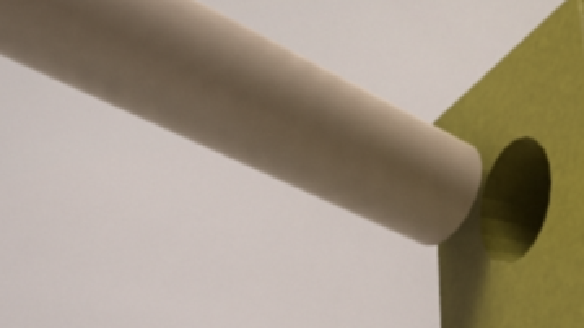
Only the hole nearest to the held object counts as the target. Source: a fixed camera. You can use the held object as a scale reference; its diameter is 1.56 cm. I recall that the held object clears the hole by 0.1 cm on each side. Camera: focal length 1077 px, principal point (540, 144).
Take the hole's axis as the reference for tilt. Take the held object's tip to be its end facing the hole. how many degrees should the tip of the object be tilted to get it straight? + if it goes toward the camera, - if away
+2.8°
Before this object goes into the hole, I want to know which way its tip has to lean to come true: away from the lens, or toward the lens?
Toward the lens
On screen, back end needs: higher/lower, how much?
Lower, 11.9°
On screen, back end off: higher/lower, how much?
Higher, 11.9°
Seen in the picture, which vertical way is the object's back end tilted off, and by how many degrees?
Up, 11.9°
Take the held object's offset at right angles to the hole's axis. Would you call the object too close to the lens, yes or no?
No
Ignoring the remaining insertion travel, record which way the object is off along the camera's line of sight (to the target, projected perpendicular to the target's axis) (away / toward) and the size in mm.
Away, 11 mm
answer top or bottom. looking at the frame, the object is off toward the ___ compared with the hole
bottom
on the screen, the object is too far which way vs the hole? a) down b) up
a
